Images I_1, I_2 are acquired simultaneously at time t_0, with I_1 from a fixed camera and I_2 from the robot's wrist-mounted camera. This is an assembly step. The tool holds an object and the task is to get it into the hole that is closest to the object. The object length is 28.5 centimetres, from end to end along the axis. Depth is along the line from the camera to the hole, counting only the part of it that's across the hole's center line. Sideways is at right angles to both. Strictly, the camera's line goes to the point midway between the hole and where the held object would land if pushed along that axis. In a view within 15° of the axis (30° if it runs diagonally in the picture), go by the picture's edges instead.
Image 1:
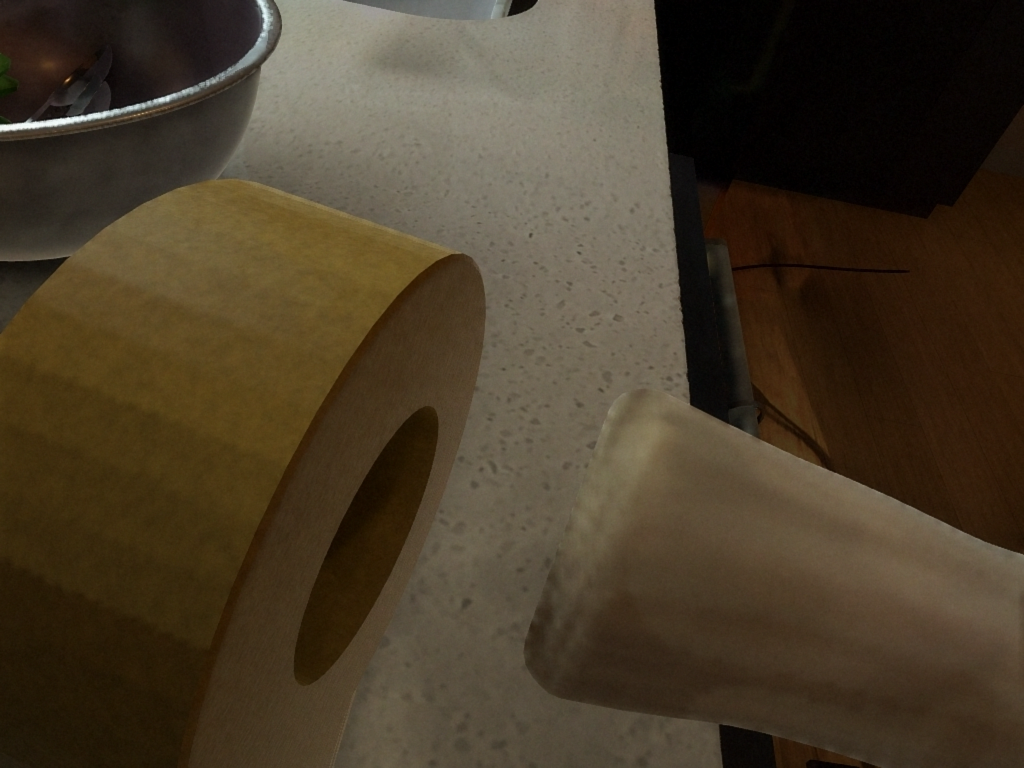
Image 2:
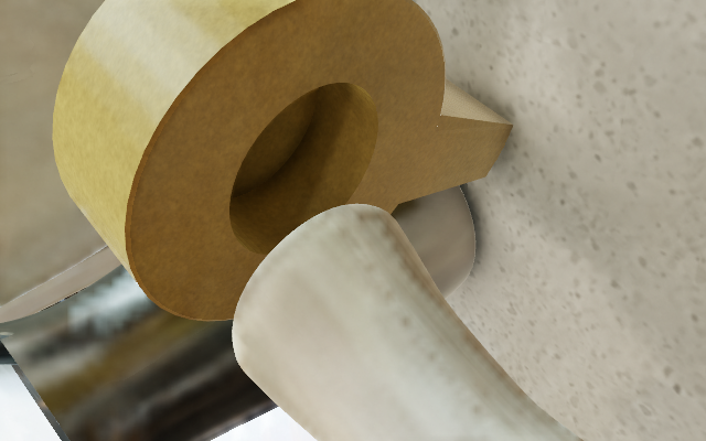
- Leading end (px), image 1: (566, 520)
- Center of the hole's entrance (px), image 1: (377, 538)
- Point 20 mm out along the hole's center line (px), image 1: (489, 584)
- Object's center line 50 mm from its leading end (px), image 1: (926, 661)
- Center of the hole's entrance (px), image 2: (307, 173)
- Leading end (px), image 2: (305, 281)
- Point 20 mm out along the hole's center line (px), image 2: (358, 220)
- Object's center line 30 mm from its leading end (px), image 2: (398, 379)
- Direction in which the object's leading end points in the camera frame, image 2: [-0.64, -0.59, 0.50]
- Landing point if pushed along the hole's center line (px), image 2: (233, 206)
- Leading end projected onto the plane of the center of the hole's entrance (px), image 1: (385, 450)
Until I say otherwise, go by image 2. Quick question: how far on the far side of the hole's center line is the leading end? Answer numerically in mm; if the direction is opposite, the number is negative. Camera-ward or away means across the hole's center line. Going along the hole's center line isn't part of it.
-11.9
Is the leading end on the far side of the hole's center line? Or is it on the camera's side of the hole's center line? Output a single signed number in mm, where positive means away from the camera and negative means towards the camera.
-11.9
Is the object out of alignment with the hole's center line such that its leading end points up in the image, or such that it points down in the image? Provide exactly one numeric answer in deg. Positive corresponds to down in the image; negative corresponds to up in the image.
0
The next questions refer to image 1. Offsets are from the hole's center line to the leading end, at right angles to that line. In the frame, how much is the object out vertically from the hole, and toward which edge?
12.8 mm, toward the top edge
